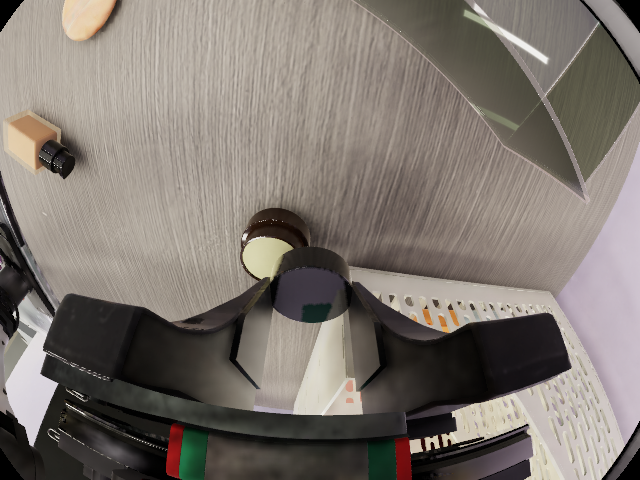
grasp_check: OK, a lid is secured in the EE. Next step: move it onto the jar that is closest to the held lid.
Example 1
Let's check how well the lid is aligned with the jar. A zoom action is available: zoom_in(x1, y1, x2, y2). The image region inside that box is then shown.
zoom_in(150, 120, 420, 390)
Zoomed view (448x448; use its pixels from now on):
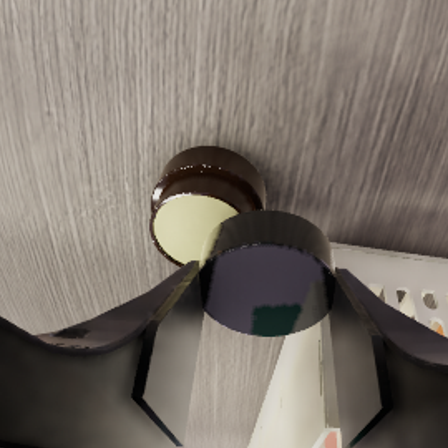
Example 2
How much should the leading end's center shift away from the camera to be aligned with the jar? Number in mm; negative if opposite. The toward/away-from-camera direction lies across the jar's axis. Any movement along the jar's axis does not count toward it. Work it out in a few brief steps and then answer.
Leading end at (267, 261), jar at (200, 236)
Gap along the axis ≈ 13.5 mm
Pushed straight on, it lands at (269, 235)
Its miss has a component of 11.6 px towards the camera
Scale that way ≈ 2.05 px/mm
Offset = 11.6 / 2.05 = 5.7 mm
So: 5.7
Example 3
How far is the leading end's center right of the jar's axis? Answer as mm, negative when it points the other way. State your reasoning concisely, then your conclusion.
Leading end at (267, 261), jar at (200, 236)
Gap along the axis ≈ 13.5 mm
Pushed straight on, it lands at (269, 235)
Its miss has a component of 67.6 px right
Scale that way ≈ 2.72 px/mm
Offset = 67.6 / 2.72 = 24.9 mm
So: 24.9
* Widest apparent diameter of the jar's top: 107 px
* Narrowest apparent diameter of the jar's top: 80 px
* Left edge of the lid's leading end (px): (202, 251)
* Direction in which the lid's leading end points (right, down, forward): [0.00, -0.59, 0.81]
